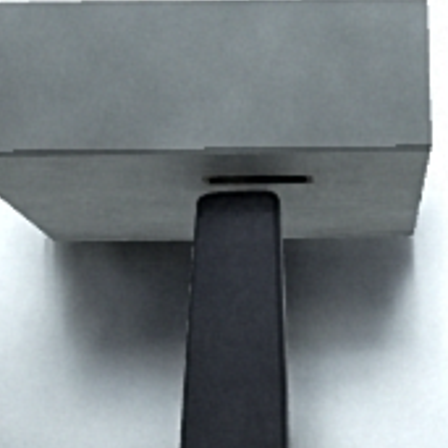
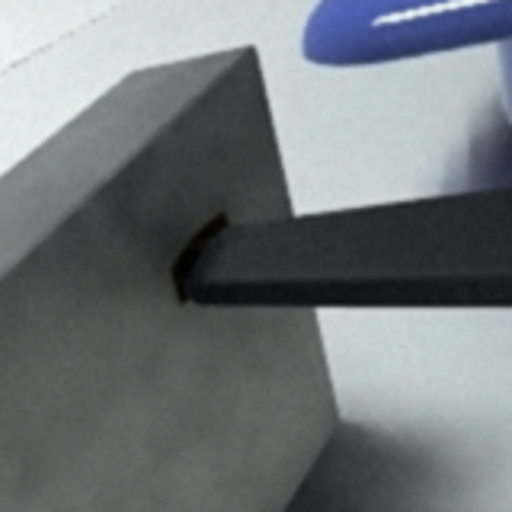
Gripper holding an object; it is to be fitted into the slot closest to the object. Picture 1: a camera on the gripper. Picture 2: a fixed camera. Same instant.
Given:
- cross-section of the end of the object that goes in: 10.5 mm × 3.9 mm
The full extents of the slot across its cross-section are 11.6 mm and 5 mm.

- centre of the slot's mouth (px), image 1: (257, 179)
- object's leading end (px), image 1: (238, 191)
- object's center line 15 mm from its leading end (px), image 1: (236, 319)
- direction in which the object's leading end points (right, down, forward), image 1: [-0.02, -0.94, 0.35]
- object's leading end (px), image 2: (202, 265)
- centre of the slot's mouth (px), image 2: (202, 255)
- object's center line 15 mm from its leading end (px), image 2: (337, 254)
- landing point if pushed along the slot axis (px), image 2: (191, 265)
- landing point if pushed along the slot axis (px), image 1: (238, 179)
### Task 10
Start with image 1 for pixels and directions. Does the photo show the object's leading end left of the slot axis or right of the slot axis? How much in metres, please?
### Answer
0.002 m left
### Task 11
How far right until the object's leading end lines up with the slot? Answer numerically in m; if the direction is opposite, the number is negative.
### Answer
0.002
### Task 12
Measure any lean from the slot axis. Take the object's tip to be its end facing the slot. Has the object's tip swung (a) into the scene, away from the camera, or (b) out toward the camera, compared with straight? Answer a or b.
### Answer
a
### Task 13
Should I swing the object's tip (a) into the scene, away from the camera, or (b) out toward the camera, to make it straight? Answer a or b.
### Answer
b
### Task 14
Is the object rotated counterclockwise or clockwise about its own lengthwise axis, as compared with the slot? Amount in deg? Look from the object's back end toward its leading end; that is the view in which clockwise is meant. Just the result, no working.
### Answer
5° counterclockwise
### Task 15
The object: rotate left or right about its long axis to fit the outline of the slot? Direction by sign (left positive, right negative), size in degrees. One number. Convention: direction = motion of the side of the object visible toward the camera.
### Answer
-5
